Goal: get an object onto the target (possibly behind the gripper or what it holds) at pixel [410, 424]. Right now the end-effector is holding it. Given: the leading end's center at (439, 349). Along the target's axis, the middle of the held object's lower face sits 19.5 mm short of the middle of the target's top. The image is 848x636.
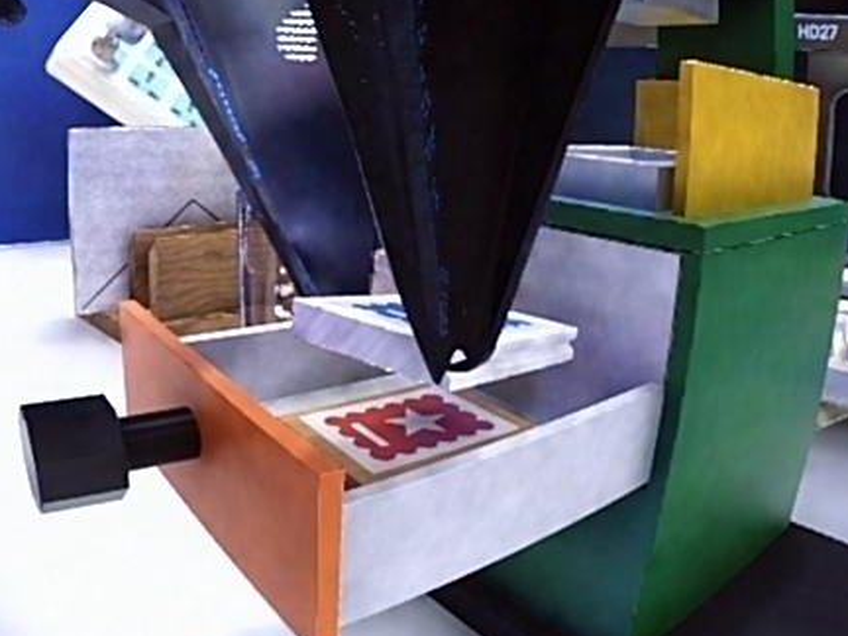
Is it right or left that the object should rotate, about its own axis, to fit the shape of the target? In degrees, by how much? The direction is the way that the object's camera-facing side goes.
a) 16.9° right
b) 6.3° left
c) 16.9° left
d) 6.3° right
c
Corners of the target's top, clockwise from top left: (275, 415), (444, 379), (544, 429), (362, 486)
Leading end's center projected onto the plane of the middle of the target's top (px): (432, 452)
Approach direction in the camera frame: [-0.03, 0.99, 0.14]

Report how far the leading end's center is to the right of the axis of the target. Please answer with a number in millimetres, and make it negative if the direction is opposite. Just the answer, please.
4

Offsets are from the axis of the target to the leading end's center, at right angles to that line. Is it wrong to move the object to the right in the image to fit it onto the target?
Yes

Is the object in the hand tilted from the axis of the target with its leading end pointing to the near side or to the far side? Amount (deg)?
6.7° to the near side

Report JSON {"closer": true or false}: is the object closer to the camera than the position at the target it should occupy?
{"closer": true}

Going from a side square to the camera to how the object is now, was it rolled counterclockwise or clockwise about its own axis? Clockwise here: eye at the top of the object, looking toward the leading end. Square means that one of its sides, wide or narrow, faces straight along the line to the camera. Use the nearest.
Clockwise
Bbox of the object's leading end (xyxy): [287, 321, 572, 392]

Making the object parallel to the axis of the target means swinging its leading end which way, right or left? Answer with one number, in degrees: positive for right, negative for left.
6.3
